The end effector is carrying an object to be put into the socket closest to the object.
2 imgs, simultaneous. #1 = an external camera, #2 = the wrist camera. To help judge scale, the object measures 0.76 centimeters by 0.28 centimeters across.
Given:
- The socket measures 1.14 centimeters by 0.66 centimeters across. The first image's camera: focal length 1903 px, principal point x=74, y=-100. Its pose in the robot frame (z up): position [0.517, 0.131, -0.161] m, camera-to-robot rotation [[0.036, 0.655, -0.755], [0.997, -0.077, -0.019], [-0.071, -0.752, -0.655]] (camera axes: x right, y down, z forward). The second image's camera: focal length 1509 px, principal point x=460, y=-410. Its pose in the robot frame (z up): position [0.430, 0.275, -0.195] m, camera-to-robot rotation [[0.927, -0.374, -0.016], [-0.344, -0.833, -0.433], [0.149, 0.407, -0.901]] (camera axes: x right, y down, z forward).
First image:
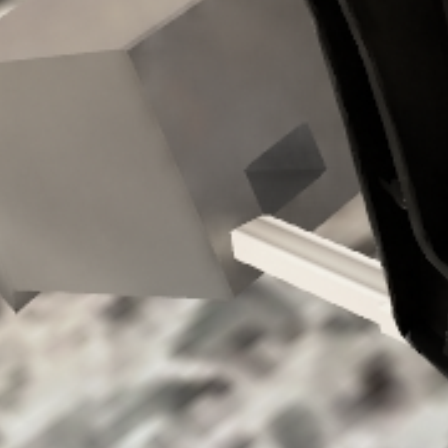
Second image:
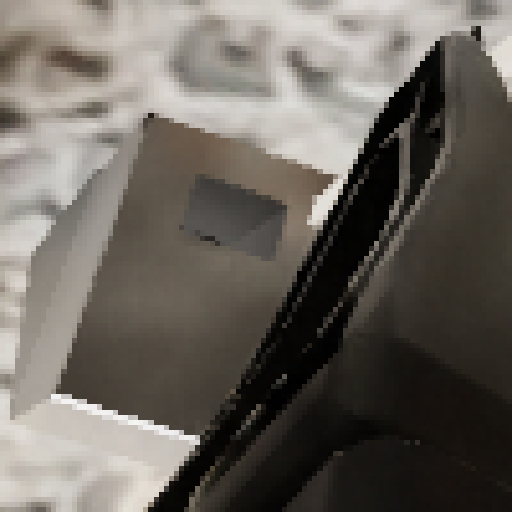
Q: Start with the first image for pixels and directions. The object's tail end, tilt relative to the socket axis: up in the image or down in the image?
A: down
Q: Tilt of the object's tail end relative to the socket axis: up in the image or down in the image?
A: down
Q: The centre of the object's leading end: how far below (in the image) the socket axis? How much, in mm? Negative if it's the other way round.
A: 7.1
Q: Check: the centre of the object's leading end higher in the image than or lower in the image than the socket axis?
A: lower
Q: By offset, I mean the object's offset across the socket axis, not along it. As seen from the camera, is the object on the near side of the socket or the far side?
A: near
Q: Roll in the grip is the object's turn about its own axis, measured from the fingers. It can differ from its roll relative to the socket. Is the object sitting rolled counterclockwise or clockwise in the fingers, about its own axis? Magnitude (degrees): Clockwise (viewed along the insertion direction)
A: 1 deg counterclockwise
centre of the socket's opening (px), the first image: x=286, y=169
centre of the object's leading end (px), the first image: x=247, y=234
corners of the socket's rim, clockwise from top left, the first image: x=243, y=168, x=306, y=119, x=327, y=170, x=266, y=220
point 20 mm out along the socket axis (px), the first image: x=420, y=165
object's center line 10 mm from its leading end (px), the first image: x=310, y=262
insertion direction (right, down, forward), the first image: [-0.62, 0.13, 0.78]
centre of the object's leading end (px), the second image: x=329, y=222
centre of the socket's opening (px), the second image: x=235, y=217
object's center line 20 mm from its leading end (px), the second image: x=416, y=157
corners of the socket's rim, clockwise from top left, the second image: x=197, y=173, x=289, y=203, x=272, y=262, x=179, y=231
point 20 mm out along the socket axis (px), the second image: x=279, y=185
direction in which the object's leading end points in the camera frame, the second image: [-0.52, 0.61, 0.60]
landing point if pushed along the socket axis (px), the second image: x=324, y=225
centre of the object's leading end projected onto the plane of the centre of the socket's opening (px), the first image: x=235, y=234
